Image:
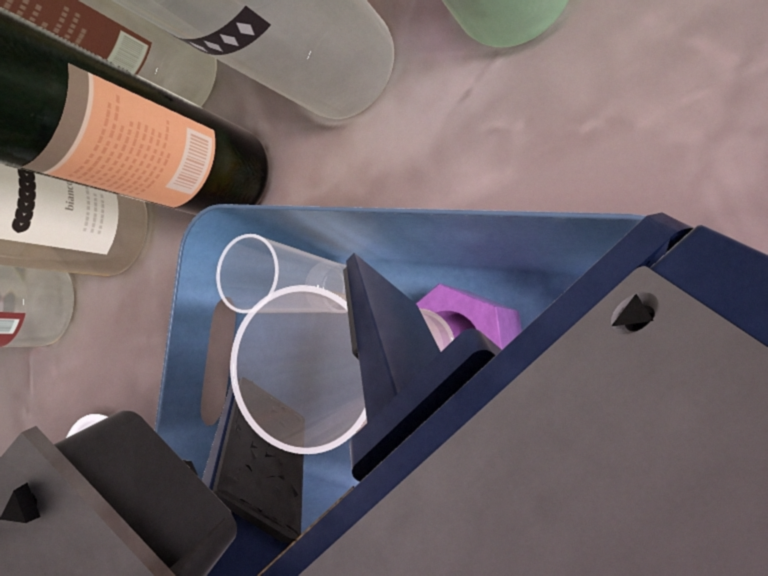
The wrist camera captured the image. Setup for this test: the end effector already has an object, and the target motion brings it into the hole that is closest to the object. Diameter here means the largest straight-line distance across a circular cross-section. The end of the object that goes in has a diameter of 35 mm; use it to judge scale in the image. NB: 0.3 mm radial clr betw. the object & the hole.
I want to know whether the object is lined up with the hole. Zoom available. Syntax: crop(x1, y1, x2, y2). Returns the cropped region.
crop(190, 220, 540, 570)
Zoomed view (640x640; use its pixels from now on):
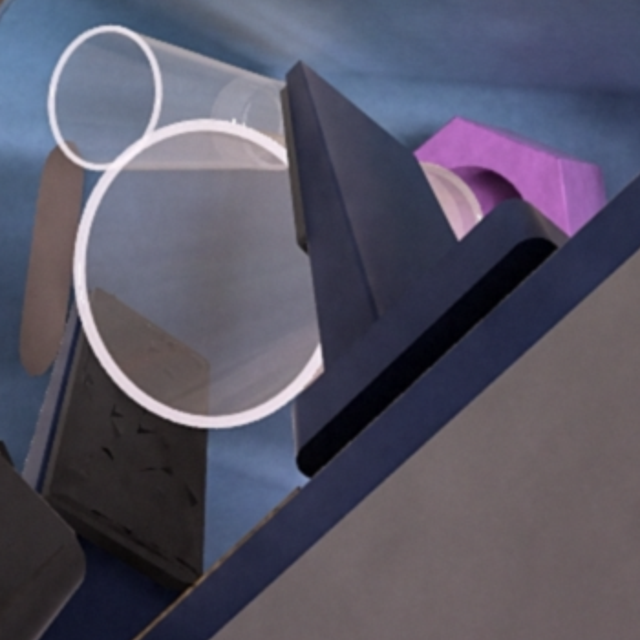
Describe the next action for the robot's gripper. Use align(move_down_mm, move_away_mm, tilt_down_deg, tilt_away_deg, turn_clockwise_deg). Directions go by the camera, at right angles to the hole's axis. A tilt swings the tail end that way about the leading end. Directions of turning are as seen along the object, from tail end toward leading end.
align(0.1, -0.2, -3, 7, 0)
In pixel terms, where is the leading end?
(417, 231)
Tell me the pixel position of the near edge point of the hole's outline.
(532, 231)
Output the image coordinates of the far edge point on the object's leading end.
(353, 232)
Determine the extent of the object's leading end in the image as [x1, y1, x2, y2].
[353, 161, 486, 302]
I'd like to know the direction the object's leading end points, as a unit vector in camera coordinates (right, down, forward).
[0.37, 0.04, 0.93]
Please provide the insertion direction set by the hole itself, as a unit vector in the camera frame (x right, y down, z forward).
[0.47, 0.09, 0.88]
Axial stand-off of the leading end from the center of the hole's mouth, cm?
3.2 cm
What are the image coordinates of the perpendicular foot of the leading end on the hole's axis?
(418, 231)
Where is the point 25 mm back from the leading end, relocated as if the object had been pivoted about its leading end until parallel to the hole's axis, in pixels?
(370, 231)
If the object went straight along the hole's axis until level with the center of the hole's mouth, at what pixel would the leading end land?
(467, 231)
